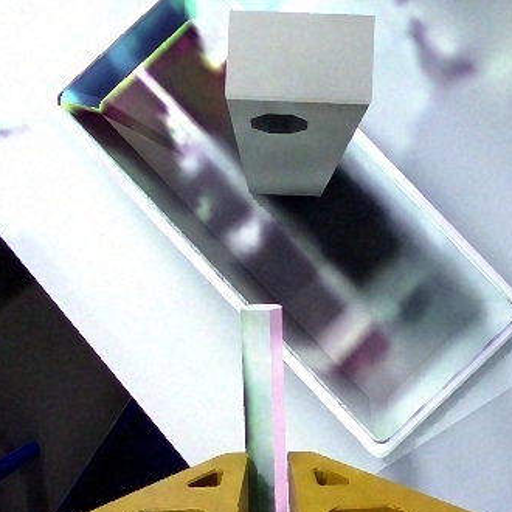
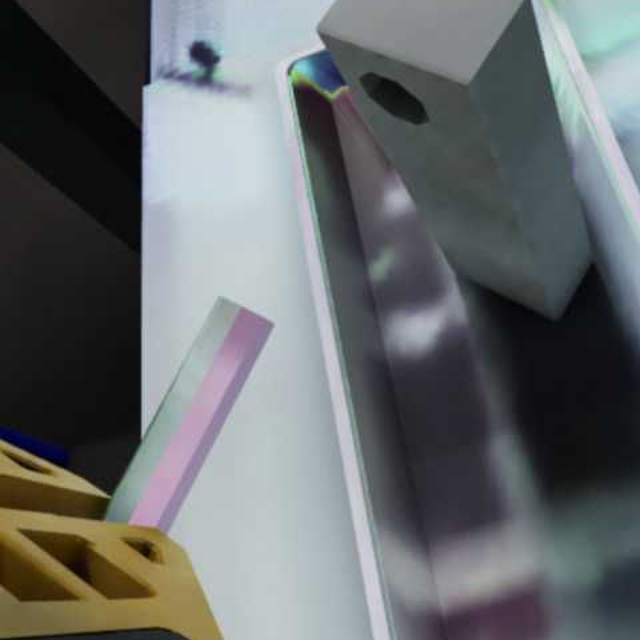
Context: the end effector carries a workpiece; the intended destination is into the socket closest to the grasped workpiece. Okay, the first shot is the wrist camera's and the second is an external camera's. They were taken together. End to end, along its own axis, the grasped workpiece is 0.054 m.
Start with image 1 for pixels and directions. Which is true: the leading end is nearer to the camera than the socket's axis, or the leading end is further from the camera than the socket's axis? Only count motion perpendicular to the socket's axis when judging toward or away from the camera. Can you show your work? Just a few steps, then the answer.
Image 1: leading end at (261, 307), socket at (279, 124)
Image 2: leading end at (247, 309), socket at (394, 99)
Let g be the gap along the axis, d the offset away from image 1's camera, and s the offset to the right in image 1
s ≈ -1.9 mm
In image 1 it looks 31.9 mm out along the axis: 0.95 g + 0.33 d = 31.9
In image 2 it looks -0.4 mm across the axis (right is positive): 0.54 d + 0.84 s = -0.4
Solving: g = 32.8 mm, d = 2.2 mm
So: Further
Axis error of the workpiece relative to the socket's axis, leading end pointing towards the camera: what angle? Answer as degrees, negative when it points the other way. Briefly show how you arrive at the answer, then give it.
Leading end at (261, 307)
30 mm back along its center line: (266, 466)
If it were straight, that would be at (253, 473)
The difference has a component of 6.5 px further from the camera
At about 2.08 px/mm, that's 6.5 / 2.08 = 3.1 mm
Its back end leans asin(3.1 / 30) = 6° that way, so its leading end points nearer to the camera
So: +6
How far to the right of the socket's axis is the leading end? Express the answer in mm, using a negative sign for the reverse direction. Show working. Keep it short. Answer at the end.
Leading end at (261, 307), socket at (279, 124)
Gap along the axis ≈ 32.9 mm
Pushed straight in, it lands at (268, 128)
Its miss has a component of 10.5 px to the left
Scale that way ≈ 5.5 px/mm
Offset = 10.5 / 5.5 = 1.9 mm
So: -1.9
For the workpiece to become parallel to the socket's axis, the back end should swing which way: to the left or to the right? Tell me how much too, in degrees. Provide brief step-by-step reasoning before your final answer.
Leading end at (261, 307)
30 mm back along its center line: (266, 466)
If it were straight, that would be at (253, 473)
The difference has a component of 12.1 px to the right
At about 5.45 px/mm, that's 12.1 / 5.45 = 2.2 mm
Its back end leans asin(2.2 / 30) = 4° that way, so its leading end points to the left
So: 4 degrees left
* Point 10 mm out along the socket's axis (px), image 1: (277, 179)
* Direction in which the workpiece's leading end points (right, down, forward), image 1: [-0.03, -1.00, -0.08]
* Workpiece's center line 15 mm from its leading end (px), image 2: (188, 421)
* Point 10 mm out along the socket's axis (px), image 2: (352, 159)
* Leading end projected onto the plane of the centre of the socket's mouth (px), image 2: (387, 104)
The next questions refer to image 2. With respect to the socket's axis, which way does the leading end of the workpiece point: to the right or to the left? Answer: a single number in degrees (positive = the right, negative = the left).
-7
